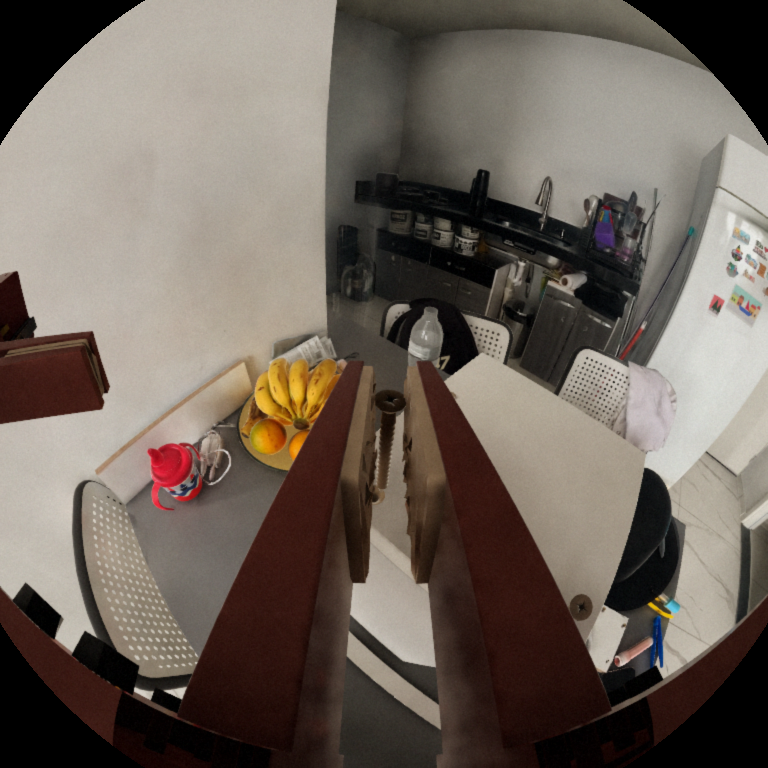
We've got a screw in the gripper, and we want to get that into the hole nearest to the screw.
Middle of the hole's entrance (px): [373, 494]
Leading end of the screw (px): [380, 493]
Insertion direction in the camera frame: [-0.07, 0.75, 0.65]
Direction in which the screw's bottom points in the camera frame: [-0.06, 0.80, 0.60]
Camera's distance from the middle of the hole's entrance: 10.6 cm
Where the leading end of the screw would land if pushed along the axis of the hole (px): [379, 507]
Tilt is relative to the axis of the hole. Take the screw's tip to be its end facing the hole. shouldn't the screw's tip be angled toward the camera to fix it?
no
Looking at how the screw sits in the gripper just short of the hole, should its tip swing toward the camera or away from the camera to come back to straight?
Its tip should swing 4° away from the camera.
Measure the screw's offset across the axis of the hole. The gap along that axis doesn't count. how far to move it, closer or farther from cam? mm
farther, 4.7 mm
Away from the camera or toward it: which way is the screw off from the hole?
toward
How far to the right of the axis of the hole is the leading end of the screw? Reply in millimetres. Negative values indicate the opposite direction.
2.3
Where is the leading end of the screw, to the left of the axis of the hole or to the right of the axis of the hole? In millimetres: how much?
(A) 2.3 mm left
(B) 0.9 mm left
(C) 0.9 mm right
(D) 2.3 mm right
D
